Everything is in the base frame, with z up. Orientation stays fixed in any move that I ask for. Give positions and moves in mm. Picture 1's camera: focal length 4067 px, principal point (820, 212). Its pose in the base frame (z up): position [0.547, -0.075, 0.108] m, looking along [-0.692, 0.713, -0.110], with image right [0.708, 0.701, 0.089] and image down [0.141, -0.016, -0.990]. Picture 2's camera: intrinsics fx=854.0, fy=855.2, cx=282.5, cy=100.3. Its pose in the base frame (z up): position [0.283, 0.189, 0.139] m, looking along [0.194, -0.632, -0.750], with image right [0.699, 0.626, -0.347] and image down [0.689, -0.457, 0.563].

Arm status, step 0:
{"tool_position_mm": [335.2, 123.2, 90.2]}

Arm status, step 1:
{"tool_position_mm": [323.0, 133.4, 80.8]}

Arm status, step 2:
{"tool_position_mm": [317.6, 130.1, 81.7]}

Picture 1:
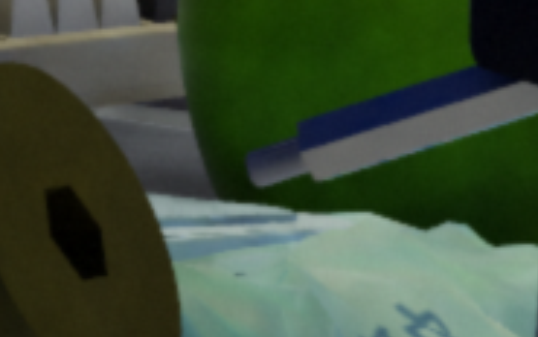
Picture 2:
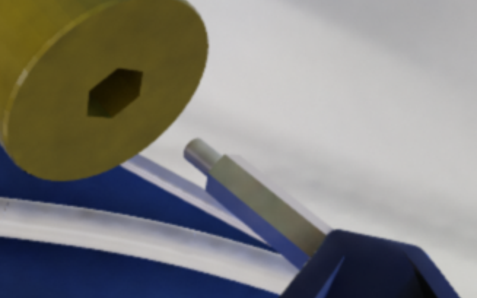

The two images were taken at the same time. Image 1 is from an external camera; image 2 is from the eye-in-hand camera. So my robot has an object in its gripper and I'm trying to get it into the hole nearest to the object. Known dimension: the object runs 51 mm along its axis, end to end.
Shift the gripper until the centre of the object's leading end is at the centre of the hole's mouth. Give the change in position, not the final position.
[-10.0, -8.9, -6.1]
